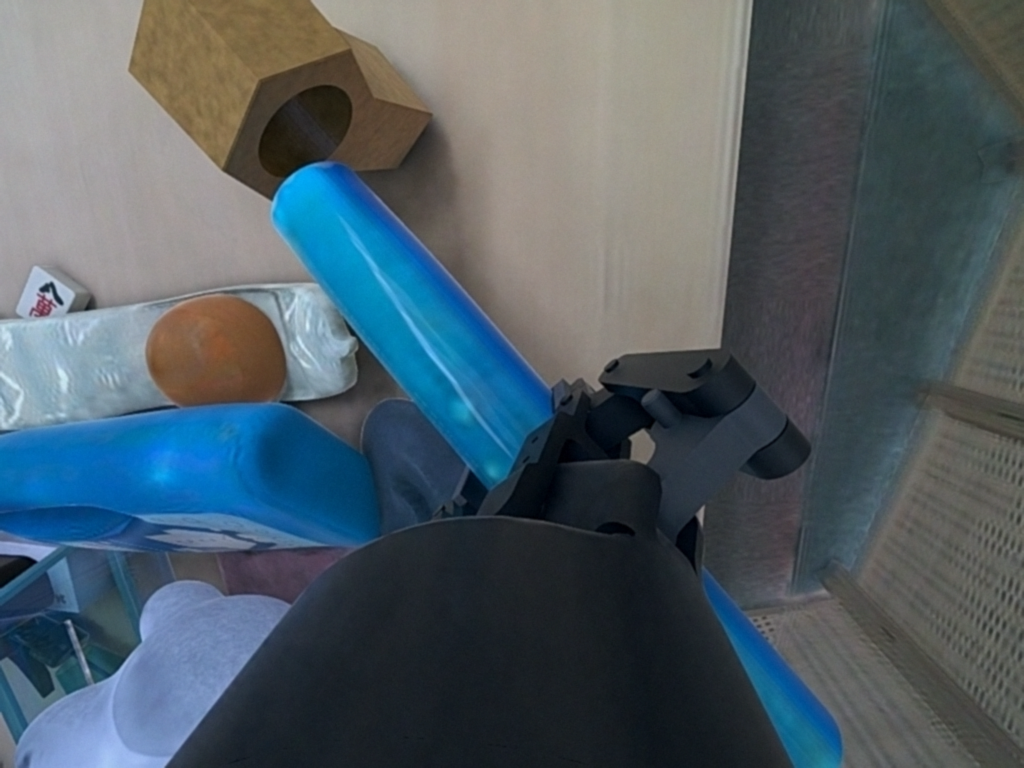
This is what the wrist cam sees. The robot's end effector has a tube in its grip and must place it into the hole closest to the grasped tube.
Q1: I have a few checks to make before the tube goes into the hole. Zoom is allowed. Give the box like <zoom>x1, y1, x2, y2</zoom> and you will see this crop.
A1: <zoom>30, 0, 580, 550</zoom>
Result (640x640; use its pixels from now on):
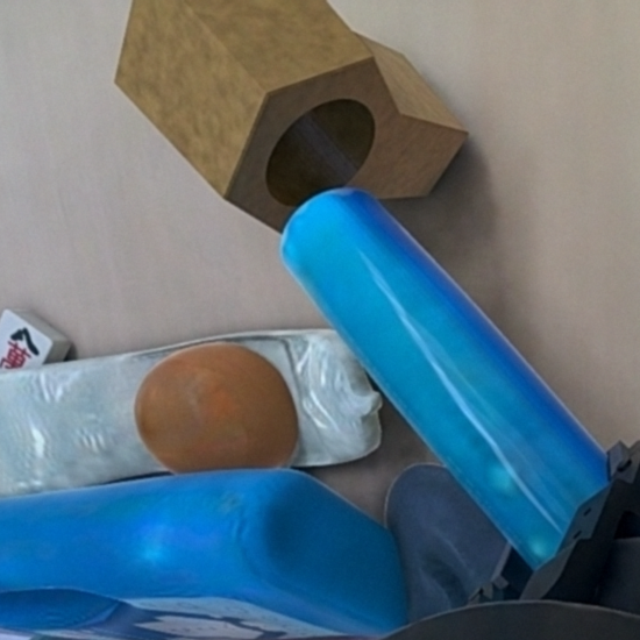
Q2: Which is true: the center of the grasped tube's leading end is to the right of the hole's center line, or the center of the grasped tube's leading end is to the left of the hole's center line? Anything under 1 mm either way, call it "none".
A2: left
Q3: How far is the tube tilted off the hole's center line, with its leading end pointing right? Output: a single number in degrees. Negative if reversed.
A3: 1
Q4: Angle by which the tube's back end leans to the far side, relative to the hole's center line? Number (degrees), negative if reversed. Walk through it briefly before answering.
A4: If it were straight, the tube would be seen about 66° from end-on
It's seen about 52° from end-on
Its back end leans 66 - 52 = 14° to the near side, so its leading end points to the far side
So: -14
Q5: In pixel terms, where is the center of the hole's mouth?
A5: (323, 156)
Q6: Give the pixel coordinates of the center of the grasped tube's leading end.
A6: (333, 235)
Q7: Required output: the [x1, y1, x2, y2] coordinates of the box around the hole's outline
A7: [265, 99, 375, 206]
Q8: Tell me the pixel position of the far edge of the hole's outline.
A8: (345, 184)
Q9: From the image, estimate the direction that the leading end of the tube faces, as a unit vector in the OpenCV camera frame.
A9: [-0.65, -0.75, 0.12]
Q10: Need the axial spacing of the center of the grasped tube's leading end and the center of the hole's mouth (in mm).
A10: 22.3
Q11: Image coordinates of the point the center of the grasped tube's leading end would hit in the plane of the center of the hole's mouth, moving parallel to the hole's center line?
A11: (291, 189)
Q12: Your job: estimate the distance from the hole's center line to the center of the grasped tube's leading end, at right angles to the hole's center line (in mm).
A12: 17.4
